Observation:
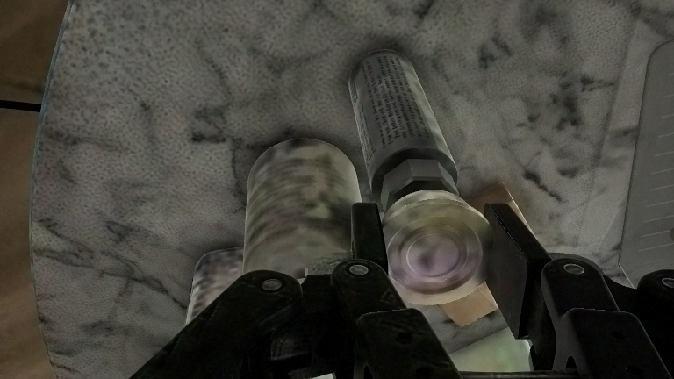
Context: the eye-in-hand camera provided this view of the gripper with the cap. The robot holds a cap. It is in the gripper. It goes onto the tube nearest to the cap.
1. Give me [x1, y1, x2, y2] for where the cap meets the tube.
[350, 130, 520, 300]
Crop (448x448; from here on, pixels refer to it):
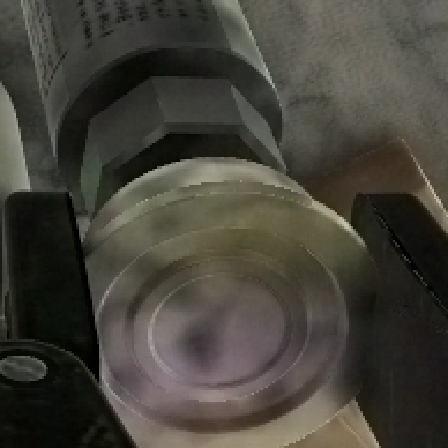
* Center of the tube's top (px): (188, 198)
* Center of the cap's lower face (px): (204, 265)
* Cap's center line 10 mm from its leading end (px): (216, 318)
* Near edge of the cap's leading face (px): (171, 160)
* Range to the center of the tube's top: 18.1 cm
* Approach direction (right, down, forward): [-0.09, -0.61, 0.79]
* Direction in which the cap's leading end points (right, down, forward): [0.01, -0.51, 0.86]
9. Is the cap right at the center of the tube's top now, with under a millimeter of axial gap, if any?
No
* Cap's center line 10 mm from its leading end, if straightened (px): (224, 327)
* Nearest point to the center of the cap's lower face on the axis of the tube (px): (208, 262)
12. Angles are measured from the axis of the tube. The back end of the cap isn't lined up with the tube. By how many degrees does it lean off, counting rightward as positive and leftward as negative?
-3°
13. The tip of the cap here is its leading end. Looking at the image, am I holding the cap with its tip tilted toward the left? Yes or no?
No
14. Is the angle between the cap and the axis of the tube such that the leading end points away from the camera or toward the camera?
Away
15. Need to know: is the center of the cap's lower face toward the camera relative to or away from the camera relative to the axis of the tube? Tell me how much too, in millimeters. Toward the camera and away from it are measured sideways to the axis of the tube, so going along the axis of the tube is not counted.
Away, 0.3 mm
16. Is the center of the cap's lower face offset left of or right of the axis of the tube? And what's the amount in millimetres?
Left, 0.6 mm
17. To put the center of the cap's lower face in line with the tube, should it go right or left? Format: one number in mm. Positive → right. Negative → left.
0.6
